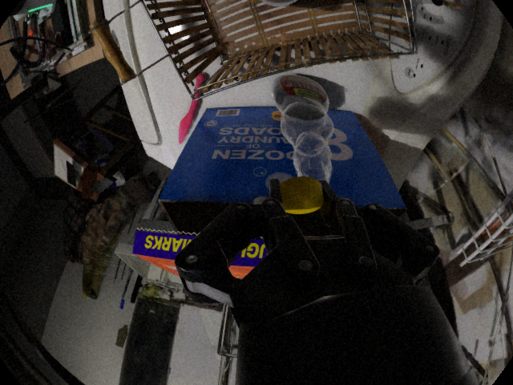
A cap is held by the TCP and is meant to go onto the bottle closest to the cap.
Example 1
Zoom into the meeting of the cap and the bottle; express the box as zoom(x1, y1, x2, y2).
zoom(220, 100, 350, 230)
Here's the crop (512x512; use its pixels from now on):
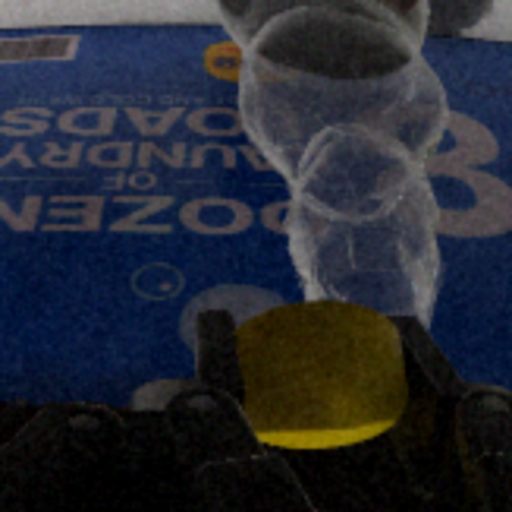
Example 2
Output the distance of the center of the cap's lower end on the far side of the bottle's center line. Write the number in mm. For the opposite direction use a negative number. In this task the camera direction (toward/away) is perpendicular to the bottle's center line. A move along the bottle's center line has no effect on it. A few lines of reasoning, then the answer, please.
Leading end at [313, 346], bottle at [372, 315]
Gap along the axis ≈ 19.3 mm
Pushed straight on, it lands at [307, 281]
Its miss has a component of 41.4 px towards the camera
Scale that way ≈ 3.3 px/mm
Offset = 41.4 / 3.3 = 12.5 mm
So: -12.5
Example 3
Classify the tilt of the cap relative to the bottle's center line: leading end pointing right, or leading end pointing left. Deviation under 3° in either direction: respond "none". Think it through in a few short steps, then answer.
Leading end at [313, 346]
10 mm back along its center line: [317, 390]
If it were straight, that would be at [316, 384]
The difference has a component of 0.5 px right
At about 5.13 px/mm, that's 0.5 / 5.13 = 0.1 mm
Its rear end leans asin(0.1 / 10) = 1° that way, so its leading end points left
So: none
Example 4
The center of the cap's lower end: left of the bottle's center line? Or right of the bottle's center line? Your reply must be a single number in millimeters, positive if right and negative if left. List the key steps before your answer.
Leading end at [313, 346], bottle at [372, 315]
Gap along the axis ≈ 19.3 mm
Pushed straight on, it lands at [307, 281]
Its miss has a component of 59.7 px left
Scale that way ≈ 4.47 px/mm
Offset = 59.7 / 4.47 = 13.4 mm
So: -13.4
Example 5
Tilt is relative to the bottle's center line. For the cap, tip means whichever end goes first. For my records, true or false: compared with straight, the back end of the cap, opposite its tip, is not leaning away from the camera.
False
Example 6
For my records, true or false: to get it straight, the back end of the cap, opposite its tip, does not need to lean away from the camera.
True
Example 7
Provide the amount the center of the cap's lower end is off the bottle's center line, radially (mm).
18.3 mm
